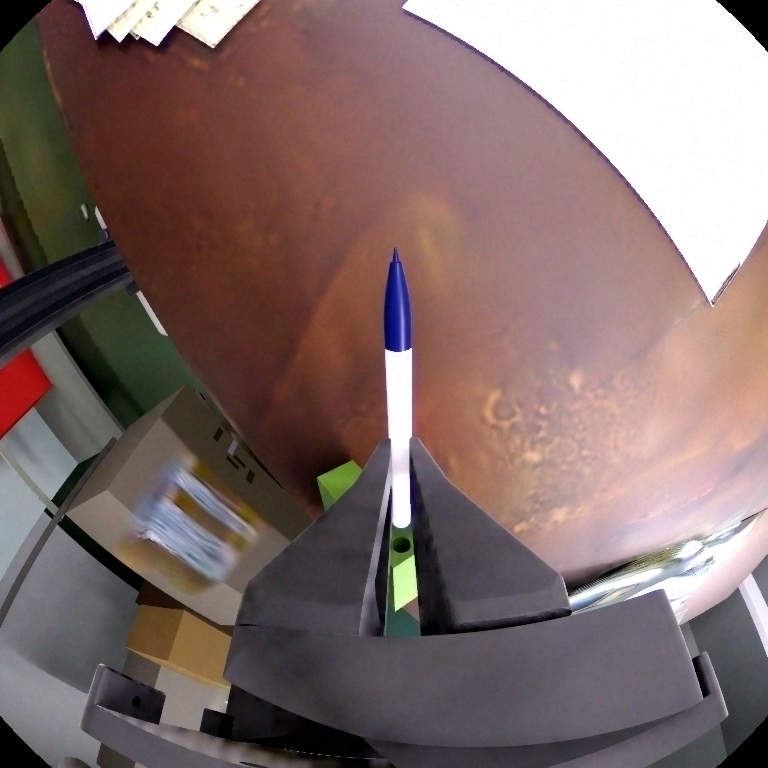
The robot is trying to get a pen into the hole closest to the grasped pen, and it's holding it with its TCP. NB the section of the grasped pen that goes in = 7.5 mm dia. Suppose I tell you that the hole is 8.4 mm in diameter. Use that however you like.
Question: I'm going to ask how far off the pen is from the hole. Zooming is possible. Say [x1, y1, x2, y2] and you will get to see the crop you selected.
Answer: [350, 480, 470, 600]
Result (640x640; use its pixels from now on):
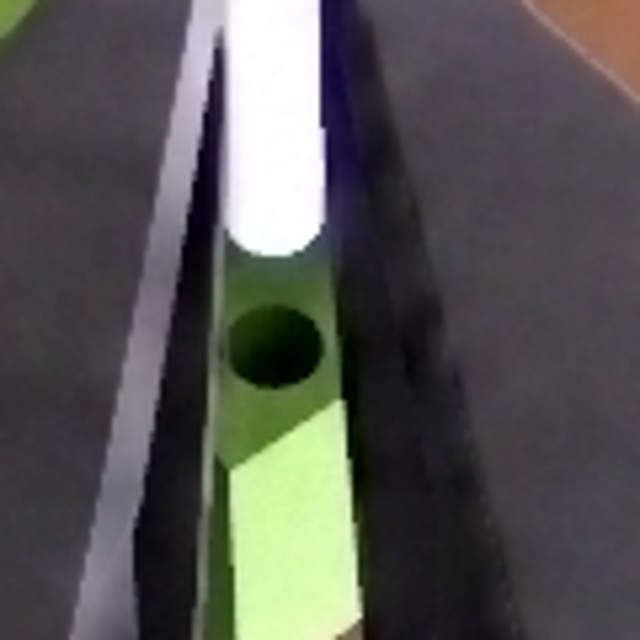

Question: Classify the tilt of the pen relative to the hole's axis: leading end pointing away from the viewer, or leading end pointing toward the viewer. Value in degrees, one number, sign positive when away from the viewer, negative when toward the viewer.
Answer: -1.2

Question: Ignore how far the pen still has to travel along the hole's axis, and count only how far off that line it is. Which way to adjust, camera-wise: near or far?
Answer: Near.

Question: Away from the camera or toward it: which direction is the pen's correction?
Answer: Toward the camera.

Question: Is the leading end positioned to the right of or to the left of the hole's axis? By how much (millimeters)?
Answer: 0.1 mm right

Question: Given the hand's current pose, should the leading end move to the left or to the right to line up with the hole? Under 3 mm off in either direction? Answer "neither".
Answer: neither
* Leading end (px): (273, 216)
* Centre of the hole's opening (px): (273, 346)
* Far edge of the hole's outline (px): (273, 305)
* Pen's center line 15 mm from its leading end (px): (272, 96)
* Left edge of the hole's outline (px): (223, 347)
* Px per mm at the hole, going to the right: 12.0
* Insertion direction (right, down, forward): [0.04, 0.85, 0.53]

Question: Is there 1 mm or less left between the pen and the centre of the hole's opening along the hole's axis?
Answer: No
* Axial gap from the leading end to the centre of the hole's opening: 15.0 mm
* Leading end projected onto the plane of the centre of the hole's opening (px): (274, 316)
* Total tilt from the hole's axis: 1.2°
